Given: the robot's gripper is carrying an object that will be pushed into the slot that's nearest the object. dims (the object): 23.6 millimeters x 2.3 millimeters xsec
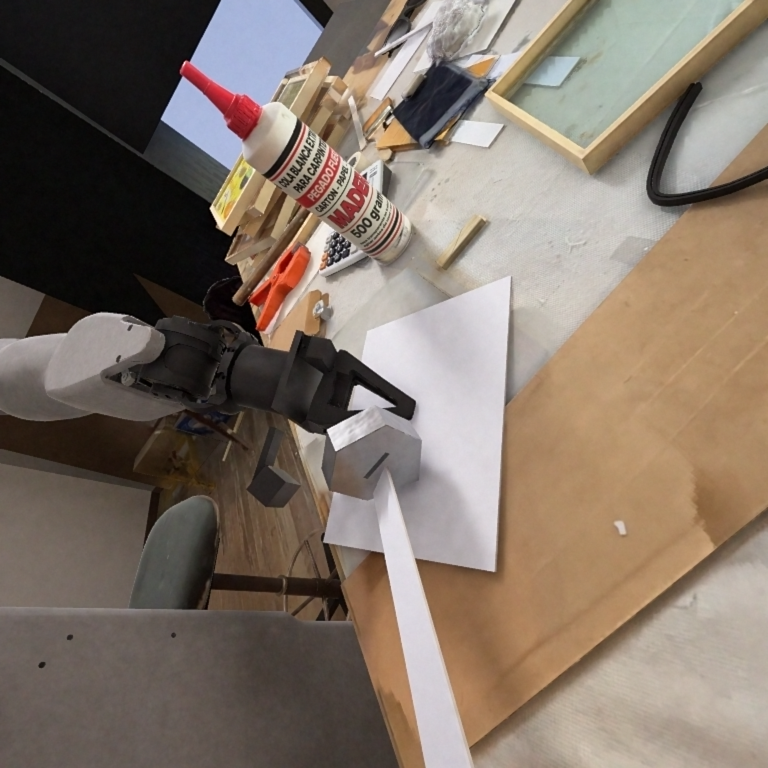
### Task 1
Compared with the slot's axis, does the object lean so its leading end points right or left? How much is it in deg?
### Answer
Right, 7.0°
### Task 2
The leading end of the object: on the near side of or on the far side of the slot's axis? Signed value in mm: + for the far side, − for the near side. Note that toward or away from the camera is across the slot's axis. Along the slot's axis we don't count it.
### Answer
9
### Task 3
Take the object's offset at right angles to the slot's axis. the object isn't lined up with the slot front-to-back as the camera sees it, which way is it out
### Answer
back, away from the camera
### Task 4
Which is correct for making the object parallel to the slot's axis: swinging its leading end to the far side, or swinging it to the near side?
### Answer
Near side
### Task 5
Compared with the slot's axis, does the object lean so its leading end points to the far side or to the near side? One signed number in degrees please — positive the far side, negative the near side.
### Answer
21.3
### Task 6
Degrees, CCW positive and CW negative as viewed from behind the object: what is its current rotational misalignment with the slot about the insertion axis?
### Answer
15.1°
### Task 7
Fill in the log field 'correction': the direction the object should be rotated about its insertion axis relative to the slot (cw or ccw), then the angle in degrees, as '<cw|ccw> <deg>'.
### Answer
cw 15.1
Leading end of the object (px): [380, 480]
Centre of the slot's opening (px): [376, 465]
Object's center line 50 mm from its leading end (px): [391, 525]
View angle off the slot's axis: 51.3°
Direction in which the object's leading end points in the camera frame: [-0.14, -0.32, 0.94]
